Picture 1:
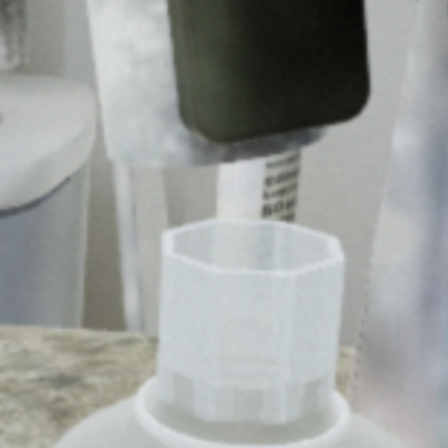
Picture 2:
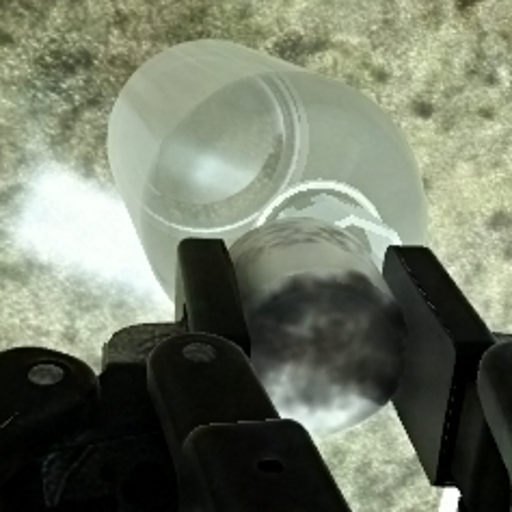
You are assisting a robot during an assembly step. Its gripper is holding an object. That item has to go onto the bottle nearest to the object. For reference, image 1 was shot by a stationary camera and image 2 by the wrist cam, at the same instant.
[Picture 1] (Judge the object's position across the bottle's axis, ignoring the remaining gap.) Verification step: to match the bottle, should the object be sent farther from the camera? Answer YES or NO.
NO

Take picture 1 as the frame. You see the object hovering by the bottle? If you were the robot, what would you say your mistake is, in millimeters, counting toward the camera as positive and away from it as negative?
-11.5 mm

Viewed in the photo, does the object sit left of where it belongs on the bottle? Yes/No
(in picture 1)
Yes

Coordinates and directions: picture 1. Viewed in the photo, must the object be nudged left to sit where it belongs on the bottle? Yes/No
No

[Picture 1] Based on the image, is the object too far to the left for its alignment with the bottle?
Yes

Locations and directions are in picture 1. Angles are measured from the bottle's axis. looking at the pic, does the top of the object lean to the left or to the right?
left

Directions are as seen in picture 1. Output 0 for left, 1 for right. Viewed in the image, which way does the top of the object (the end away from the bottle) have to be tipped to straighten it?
1
